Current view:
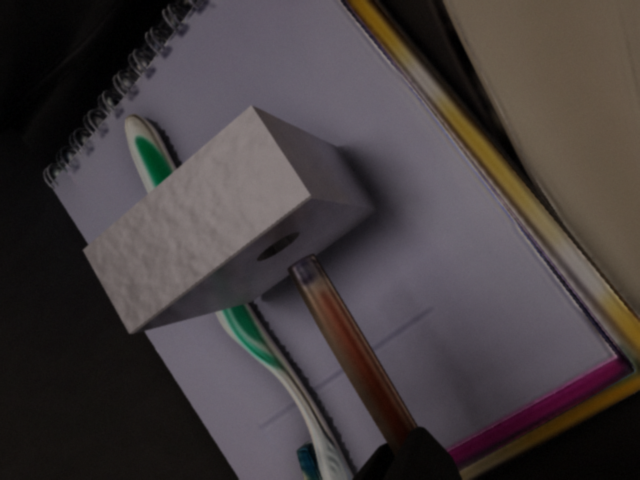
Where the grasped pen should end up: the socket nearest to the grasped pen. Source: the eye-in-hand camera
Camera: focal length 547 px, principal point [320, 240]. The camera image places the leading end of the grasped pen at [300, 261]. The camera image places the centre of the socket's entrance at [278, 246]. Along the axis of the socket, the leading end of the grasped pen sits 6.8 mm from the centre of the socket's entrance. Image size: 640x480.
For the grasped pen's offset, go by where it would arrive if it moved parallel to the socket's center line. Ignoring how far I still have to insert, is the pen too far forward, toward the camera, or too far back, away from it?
It's too far back.
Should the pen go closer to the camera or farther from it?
Closer
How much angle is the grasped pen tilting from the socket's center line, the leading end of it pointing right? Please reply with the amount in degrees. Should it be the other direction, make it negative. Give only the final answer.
2
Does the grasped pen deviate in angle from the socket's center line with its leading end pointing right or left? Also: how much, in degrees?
Right, 2 degrees
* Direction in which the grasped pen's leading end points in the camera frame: [-0.51, -0.84, 0.20]
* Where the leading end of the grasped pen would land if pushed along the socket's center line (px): [288, 242]
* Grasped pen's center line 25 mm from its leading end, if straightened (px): [347, 335]
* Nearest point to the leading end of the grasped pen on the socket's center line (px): [290, 266]
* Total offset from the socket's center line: 3.9 mm
